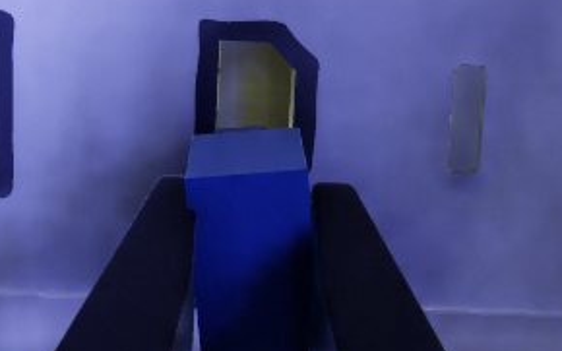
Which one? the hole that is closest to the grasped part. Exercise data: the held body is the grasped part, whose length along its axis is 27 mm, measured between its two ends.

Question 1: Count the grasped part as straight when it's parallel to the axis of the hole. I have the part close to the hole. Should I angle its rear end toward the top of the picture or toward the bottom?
Top

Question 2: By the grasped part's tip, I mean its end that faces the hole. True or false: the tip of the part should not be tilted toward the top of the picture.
True

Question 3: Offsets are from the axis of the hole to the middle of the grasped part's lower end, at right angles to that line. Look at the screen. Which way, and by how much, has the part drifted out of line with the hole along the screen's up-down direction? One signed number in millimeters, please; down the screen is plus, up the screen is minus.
+8.7 mm

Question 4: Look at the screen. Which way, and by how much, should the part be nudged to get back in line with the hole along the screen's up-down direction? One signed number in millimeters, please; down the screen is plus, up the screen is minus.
-8.7 mm
